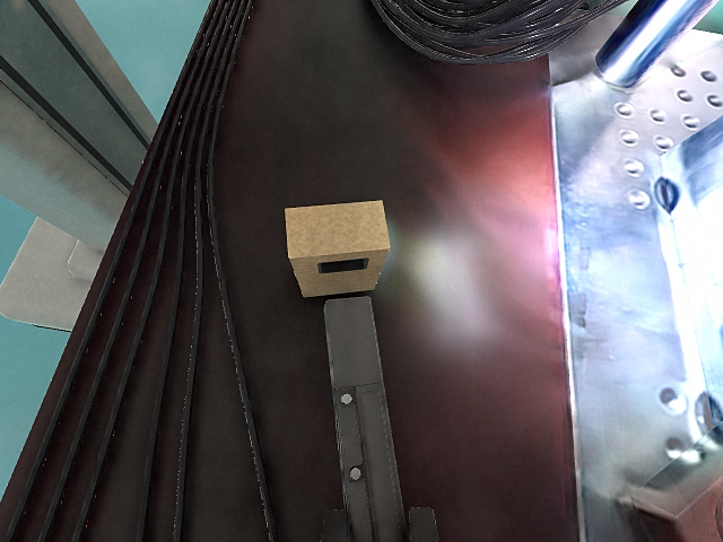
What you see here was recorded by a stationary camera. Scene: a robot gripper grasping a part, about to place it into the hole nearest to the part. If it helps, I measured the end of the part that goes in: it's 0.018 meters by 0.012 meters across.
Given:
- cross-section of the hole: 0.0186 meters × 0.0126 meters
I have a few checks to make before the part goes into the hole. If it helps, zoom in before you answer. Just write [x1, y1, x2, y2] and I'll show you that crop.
[250, 250, 520, 520]
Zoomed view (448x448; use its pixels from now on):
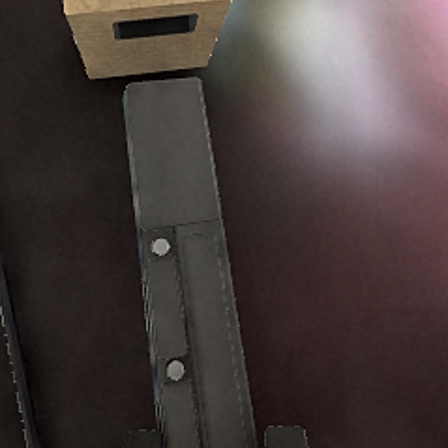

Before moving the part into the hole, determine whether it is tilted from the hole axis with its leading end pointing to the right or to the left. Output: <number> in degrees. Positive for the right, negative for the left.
0
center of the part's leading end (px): [160, 85]
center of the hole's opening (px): [155, 27]
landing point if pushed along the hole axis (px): [153, 26]

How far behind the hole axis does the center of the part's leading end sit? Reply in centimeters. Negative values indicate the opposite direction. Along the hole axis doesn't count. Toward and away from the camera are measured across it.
-0.07

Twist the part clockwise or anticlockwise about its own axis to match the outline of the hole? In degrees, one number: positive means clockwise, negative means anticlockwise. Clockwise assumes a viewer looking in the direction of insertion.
-7
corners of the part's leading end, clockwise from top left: [125, 81], [201, 75], [191, 88], [121, 95]
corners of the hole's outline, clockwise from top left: [117, 22], [193, 14], [189, 31], [119, 39]
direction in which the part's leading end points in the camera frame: [-0.14, -0.93, 0.33]

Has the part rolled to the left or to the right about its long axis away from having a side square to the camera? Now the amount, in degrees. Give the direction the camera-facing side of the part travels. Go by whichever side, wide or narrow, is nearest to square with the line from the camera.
right, 10°
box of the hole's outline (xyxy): [117, 14, 193, 39]
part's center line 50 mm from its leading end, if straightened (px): [188, 309]
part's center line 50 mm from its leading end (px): [190, 309]
